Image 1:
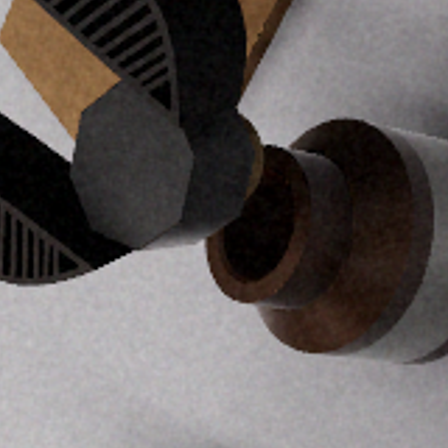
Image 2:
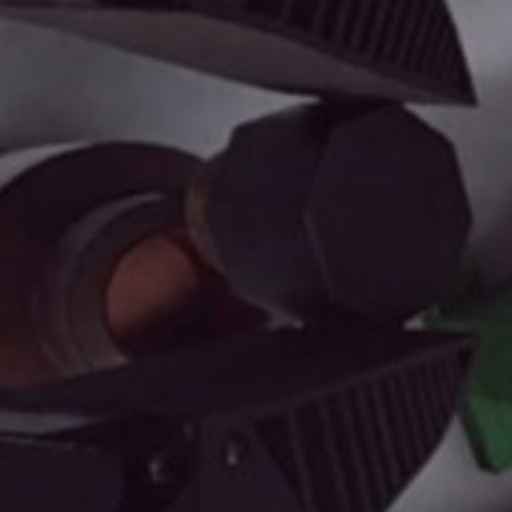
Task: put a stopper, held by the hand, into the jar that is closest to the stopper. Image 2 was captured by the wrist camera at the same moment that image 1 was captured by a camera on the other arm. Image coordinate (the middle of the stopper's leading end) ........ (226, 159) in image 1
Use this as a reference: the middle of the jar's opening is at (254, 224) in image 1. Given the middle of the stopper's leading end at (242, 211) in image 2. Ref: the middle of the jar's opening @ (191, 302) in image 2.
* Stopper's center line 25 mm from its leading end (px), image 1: (143, 164)
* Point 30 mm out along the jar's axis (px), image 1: (140, 204)
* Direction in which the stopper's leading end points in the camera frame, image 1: [0.73, -0.17, 0.66]
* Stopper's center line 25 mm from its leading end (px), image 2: (375, 215)
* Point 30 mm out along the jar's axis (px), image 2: (283, 312)
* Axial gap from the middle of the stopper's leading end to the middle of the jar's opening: 17.1 mm
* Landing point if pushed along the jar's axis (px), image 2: (191, 211)
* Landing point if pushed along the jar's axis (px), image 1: (290, 172)

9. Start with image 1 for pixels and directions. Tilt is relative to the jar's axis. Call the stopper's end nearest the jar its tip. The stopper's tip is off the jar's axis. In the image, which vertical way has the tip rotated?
Up

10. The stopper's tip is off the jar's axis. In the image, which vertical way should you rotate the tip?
Down

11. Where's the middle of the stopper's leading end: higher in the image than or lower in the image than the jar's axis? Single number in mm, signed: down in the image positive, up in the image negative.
-12.0

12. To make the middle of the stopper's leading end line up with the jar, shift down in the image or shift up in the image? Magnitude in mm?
Down, 12.0 mm

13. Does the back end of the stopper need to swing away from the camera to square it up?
Yes

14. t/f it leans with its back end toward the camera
true

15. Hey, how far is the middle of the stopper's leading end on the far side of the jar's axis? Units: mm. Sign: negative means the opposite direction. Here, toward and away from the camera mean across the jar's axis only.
-7.8
